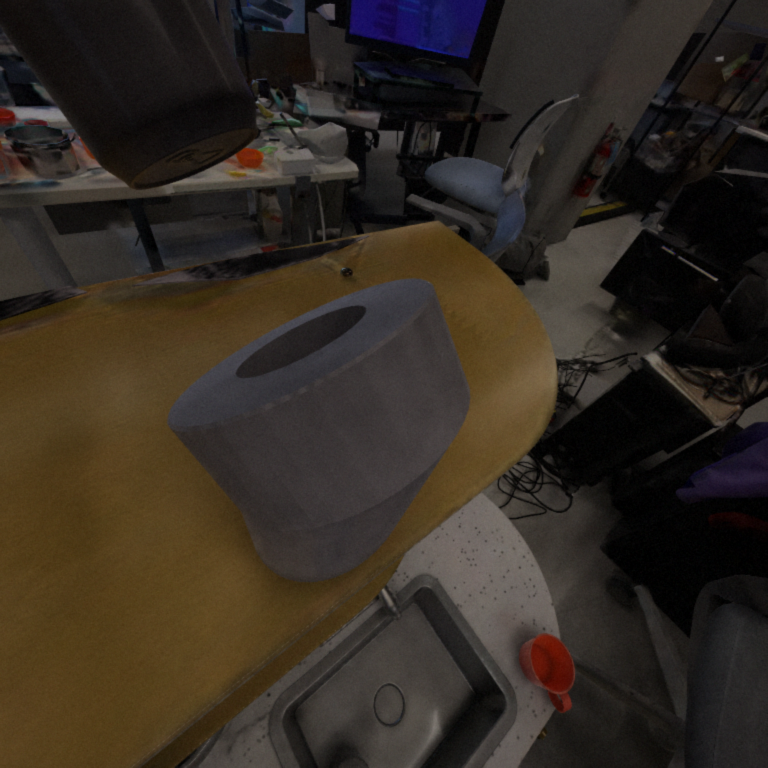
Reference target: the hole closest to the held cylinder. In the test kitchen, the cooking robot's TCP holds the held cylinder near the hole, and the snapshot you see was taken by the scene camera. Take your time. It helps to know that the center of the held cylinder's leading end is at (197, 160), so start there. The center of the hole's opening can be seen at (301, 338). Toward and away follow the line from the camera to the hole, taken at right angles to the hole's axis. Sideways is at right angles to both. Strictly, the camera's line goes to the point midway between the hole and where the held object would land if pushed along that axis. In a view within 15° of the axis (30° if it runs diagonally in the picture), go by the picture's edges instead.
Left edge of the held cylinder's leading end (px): (129, 190)
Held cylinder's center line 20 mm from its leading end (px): (108, 9)
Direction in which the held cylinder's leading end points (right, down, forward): [0.38, 0.78, 0.50]
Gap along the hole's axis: 36.3 mm
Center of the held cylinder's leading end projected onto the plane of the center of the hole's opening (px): (299, 341)
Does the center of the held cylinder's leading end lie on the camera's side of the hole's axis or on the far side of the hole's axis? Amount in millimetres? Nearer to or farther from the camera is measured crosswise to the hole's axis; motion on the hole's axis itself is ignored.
Camera's side, 2.1 mm
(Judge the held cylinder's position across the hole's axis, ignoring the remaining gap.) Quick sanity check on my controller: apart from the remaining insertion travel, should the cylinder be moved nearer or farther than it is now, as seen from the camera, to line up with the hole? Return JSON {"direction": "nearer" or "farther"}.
{"direction": "farther"}
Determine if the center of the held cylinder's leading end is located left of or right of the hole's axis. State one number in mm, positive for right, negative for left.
-0.7
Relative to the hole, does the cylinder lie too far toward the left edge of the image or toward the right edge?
It lies too far toward the left edge.
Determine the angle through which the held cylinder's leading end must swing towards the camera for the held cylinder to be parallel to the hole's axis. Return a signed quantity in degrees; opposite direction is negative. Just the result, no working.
5
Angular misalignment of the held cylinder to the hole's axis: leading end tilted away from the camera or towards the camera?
Away
